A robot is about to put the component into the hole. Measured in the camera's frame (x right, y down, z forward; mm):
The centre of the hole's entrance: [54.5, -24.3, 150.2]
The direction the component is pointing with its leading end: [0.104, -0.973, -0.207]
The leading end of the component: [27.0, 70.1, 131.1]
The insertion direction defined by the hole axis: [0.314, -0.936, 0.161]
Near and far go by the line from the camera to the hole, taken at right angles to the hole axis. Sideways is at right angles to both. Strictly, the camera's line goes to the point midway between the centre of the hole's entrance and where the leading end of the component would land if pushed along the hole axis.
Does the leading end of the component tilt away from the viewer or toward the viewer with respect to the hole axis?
Toward
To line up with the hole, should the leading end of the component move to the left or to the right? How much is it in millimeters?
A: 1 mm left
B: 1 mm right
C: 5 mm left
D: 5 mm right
C
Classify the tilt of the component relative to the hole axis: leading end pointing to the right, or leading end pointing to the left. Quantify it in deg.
5° left
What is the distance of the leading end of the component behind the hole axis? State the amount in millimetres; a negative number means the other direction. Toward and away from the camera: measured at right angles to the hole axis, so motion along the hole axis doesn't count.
-2
